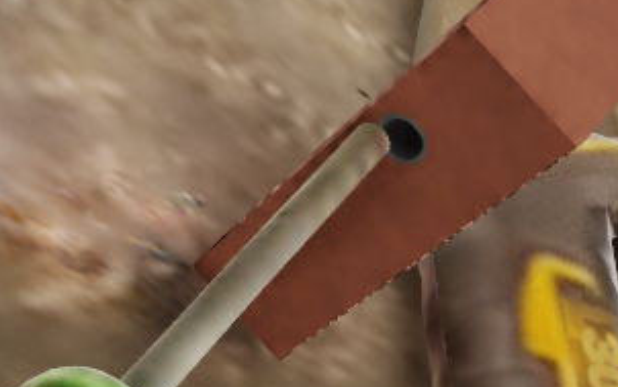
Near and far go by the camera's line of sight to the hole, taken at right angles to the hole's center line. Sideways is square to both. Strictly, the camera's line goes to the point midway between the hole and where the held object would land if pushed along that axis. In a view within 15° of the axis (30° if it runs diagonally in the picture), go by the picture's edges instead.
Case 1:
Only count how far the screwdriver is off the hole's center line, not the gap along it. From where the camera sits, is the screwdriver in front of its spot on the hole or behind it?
behind
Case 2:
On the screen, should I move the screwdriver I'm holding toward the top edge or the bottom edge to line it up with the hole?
bottom
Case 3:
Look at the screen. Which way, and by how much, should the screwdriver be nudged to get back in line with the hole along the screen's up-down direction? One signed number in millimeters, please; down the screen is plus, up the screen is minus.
+3.0 mm
